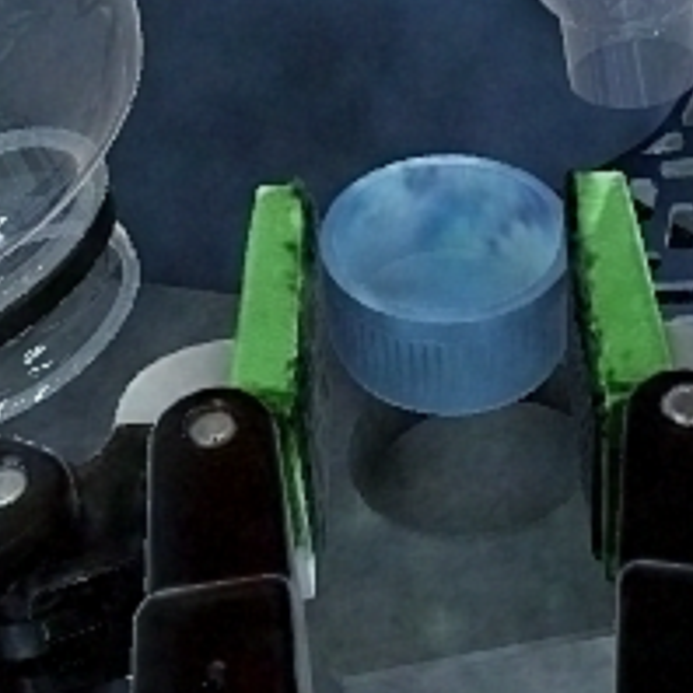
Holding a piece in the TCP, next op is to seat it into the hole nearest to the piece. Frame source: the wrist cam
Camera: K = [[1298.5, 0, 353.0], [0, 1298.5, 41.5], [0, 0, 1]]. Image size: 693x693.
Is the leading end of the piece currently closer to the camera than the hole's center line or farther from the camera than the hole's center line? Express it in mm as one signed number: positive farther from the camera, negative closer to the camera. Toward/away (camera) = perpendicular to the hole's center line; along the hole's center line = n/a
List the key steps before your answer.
Leading end at (449, 330), hole at (474, 435)
Gap along the axis ≈ 19.8 mm
Pushed straight in, it lands at (476, 448)
Its miss has a component of 13.0 px closer to the camera
Scale that way ≈ 5.32 px/mm
Offset = 13.0 / 5.32 = 2.4 mm
Final answer: -2.4
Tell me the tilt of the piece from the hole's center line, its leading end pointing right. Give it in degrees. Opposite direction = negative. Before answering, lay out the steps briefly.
Leading end at (449, 330)
10 mm back along its center line: (447, 271)
If it were straight, that would be at (435, 266)
The difference has a component of 10.9 px right
At about 8.15 px/mm, that's 10.9 / 8.15 = 1.3 mm
Its back end leans asin(1.3 / 10) = 7° that way, so its leading end points left
Final answer: -7
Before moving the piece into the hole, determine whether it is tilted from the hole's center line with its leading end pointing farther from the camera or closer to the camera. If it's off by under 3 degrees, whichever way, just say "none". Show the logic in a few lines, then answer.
If it were straight, the piece would be seen about 52° from end-on
It's seen about 45° from end-on
Its back end leans 52 - 45 = 7° closer to the camera, so its leading end points farther from the camera
Final answer: farther
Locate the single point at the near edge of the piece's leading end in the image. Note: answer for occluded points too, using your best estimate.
(468, 421)
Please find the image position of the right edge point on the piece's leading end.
(564, 316)
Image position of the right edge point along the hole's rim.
(602, 407)
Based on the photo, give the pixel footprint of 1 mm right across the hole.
7.4
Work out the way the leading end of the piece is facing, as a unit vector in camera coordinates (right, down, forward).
[0.07, 0.84, 0.54]
